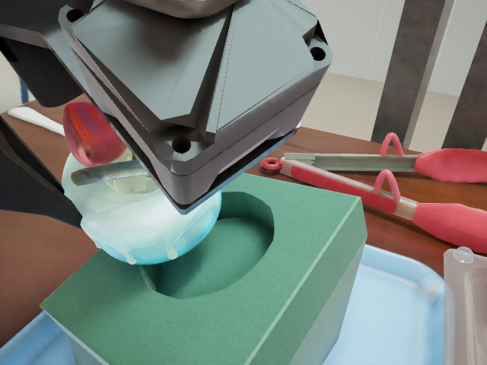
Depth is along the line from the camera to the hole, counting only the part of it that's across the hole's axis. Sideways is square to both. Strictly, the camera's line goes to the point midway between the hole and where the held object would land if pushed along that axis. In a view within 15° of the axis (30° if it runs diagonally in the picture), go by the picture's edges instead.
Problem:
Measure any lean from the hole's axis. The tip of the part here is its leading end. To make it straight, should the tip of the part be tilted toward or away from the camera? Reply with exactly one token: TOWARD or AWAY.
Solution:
TOWARD
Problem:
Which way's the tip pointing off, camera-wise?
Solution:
Away from the camera.
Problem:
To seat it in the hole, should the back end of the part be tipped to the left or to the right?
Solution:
left
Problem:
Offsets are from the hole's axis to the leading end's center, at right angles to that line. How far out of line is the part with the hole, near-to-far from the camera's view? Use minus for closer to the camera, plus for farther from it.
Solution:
+22.7 mm
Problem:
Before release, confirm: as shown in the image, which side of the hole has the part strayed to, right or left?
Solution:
Left
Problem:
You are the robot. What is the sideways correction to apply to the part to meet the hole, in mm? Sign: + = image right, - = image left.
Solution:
+13.1 mm
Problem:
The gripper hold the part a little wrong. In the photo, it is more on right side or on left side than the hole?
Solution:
Left side
